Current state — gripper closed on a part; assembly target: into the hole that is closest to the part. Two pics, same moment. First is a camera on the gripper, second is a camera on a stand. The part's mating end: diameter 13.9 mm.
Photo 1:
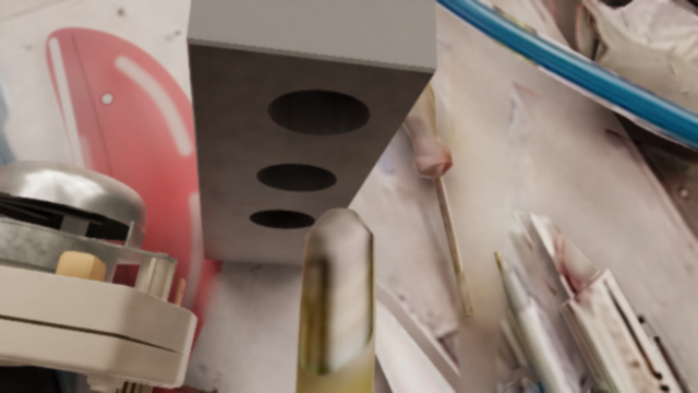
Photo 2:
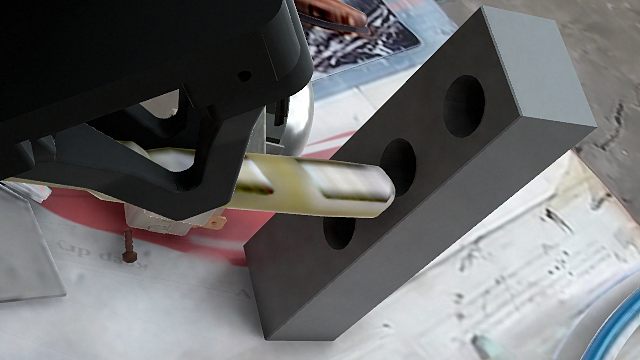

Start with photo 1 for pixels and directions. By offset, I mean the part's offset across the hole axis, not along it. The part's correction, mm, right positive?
-9.3 mm
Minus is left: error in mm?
9.3 mm
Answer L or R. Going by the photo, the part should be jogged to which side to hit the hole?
L
